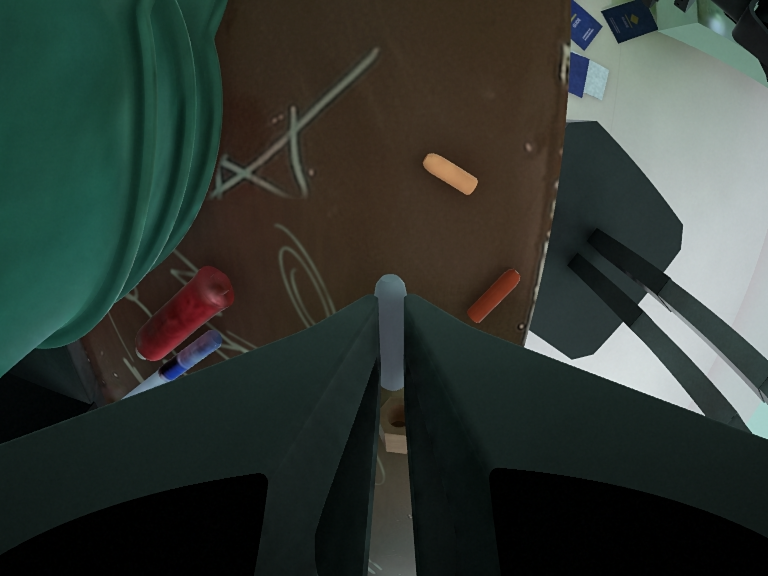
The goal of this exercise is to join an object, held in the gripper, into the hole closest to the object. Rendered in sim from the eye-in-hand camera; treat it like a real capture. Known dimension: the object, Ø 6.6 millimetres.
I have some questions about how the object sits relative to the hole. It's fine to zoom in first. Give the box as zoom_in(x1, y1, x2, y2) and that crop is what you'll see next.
zoom_in(320, 280, 520, 480)
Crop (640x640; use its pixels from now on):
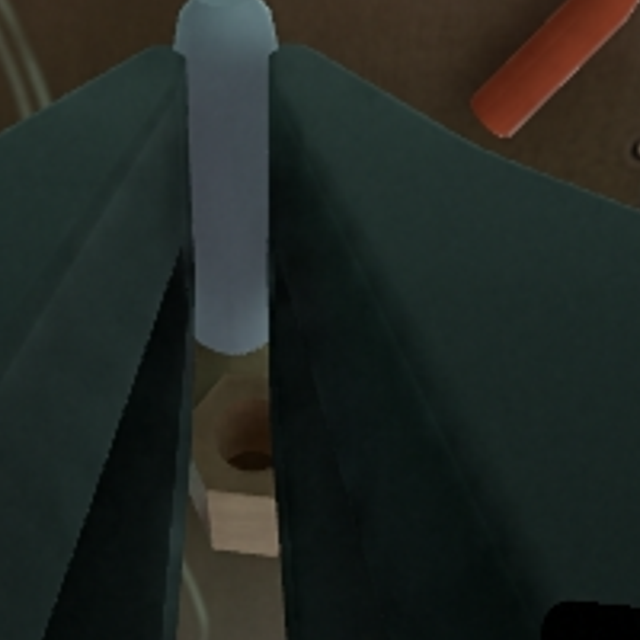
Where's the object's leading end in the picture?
[234, 328]
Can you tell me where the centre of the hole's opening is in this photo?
[253, 434]
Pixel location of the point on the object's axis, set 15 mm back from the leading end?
[229, 165]
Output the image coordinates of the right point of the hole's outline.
[292, 434]
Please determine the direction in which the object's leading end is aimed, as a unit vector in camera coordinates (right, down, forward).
[0.04, 0.88, 0.47]
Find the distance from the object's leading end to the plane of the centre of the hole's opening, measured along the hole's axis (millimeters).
26.1
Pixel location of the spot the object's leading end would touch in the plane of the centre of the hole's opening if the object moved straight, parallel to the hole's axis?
[236, 437]
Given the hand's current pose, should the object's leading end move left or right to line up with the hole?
right
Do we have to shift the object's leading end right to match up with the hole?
yes
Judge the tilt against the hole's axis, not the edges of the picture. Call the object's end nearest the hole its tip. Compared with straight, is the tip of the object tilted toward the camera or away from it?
The tip is tilted 23° toward the camera.
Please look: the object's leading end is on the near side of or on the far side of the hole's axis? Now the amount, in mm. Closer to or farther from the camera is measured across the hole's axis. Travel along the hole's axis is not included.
0.3 mm to the near side
